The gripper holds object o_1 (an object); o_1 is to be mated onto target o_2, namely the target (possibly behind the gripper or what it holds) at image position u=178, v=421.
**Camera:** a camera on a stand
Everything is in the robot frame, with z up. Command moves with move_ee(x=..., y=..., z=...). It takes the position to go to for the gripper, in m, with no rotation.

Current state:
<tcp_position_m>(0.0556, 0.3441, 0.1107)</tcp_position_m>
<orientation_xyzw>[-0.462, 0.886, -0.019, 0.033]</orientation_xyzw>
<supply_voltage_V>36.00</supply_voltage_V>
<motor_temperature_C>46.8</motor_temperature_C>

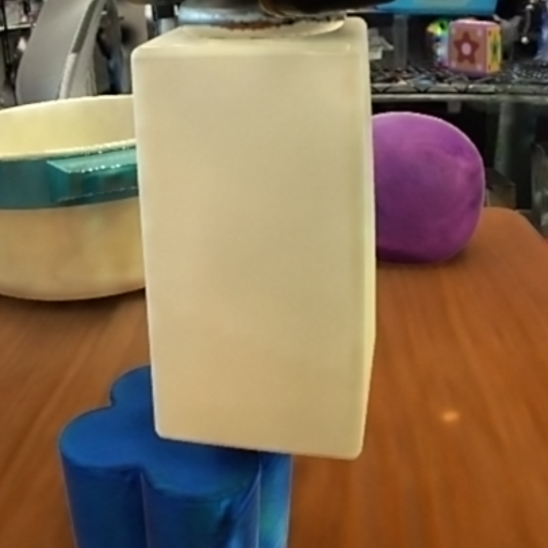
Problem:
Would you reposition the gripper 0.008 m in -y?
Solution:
move_ee(x=0.0556, y=0.3361, z=0.1107)

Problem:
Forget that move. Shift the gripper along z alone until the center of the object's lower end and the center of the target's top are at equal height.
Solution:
move_ee(x=0.0556, y=0.3441, z=0.1019)
